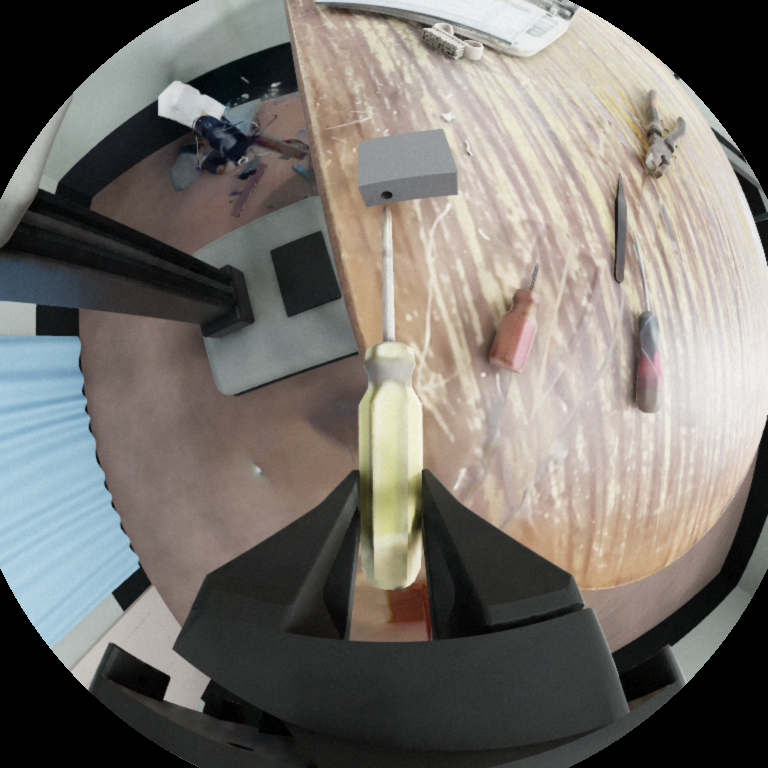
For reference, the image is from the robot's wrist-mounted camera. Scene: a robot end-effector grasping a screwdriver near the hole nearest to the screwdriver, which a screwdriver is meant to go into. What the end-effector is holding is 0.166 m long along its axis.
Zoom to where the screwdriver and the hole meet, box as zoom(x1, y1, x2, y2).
zoom(340, 170, 440, 270)
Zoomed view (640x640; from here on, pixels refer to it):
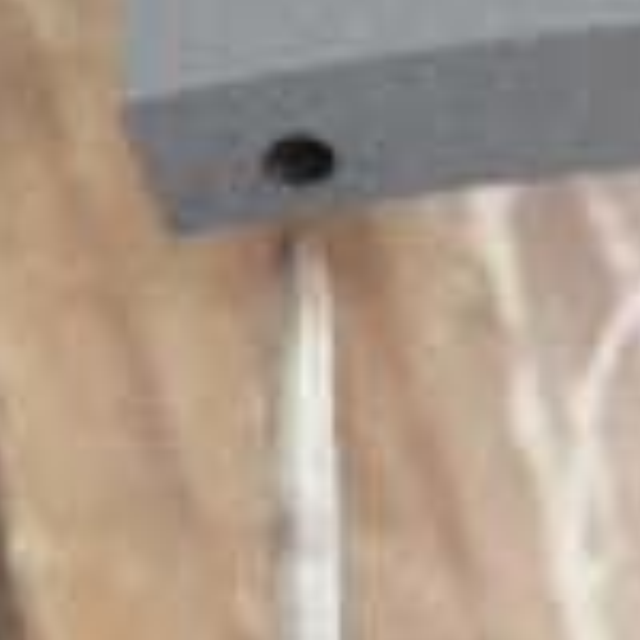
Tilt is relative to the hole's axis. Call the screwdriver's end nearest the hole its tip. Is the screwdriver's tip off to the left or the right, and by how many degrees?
The right, 2°
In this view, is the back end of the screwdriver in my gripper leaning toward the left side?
Yes
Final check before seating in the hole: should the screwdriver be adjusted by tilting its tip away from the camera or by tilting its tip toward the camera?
It should be adjusted by tilting its tip 4° away from the camera.
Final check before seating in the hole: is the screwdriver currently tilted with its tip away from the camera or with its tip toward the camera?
It is tilted with its tip 4° toward the camera.
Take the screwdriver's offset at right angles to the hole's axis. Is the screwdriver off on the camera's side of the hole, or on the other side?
the other side
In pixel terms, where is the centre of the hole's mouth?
(298, 162)
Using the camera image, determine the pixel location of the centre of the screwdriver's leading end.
(294, 234)
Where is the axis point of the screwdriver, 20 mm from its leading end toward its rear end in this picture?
(297, 442)
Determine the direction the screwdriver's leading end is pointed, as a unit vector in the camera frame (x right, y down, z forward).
[-0.01, -0.99, 0.12]
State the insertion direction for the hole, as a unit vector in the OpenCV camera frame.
[-0.04, -0.98, 0.19]
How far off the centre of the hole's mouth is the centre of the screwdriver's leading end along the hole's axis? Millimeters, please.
7 mm
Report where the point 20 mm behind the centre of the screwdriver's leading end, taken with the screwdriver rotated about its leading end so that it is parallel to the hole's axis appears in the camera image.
(305, 430)
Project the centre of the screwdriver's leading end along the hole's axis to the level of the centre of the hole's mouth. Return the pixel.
(290, 177)
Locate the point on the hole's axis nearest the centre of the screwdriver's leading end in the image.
(302, 219)
